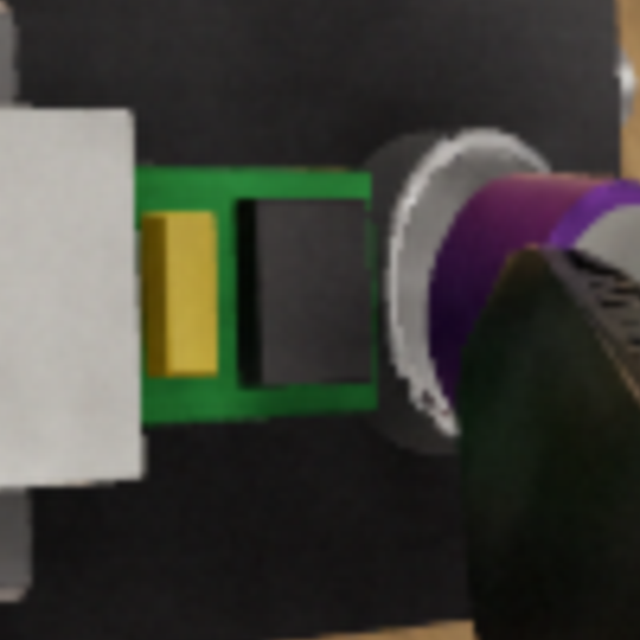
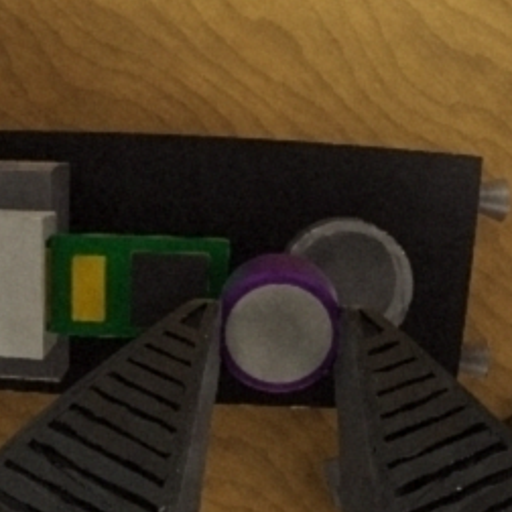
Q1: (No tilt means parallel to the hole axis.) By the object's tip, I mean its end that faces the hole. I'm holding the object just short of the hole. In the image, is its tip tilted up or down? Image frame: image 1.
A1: Up
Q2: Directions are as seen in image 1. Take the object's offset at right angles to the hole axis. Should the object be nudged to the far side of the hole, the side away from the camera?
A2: Yes
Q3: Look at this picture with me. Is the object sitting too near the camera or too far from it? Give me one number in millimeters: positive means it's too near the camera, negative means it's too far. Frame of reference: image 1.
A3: +12.2 mm
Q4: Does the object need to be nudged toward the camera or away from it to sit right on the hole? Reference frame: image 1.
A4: Away from it
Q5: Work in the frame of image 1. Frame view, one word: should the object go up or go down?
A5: up
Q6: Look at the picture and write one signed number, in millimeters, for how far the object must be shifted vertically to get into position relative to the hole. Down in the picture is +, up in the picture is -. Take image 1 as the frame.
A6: -1.2 mm
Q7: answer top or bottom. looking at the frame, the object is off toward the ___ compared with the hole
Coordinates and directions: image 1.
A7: bottom
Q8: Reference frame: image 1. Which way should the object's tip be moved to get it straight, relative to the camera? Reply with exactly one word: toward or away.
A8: toward
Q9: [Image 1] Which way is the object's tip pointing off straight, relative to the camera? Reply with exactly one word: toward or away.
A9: away
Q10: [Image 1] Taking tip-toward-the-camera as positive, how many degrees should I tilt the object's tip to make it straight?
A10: 3 degrees
